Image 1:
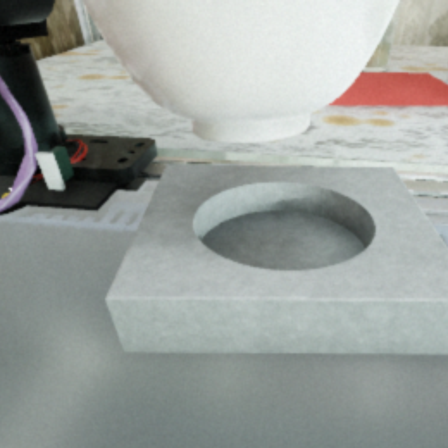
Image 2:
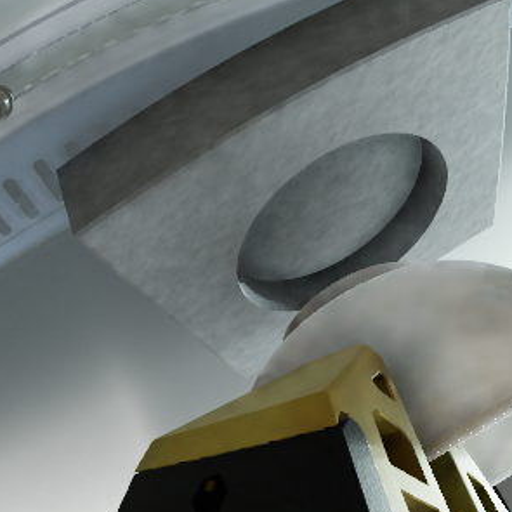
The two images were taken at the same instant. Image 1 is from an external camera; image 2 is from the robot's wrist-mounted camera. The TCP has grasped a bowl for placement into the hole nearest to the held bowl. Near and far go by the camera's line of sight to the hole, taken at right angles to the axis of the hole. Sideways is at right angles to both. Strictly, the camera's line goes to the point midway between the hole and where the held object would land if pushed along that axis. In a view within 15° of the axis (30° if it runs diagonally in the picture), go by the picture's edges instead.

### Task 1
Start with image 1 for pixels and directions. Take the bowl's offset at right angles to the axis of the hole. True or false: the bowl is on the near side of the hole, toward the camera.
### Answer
False
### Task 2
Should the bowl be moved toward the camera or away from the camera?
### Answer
toward the camera
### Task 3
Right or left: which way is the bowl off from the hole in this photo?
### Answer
It's off to the left.
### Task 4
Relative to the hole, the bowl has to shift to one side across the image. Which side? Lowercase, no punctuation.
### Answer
right
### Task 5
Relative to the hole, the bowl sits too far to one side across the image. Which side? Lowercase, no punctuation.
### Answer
left
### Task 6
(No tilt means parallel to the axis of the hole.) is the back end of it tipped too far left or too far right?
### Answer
left
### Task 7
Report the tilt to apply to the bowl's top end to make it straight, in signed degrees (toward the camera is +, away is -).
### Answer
+3°
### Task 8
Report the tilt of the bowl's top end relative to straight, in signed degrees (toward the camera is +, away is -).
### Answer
-3°
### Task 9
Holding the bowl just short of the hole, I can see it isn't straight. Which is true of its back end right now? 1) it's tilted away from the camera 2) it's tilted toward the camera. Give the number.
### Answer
1
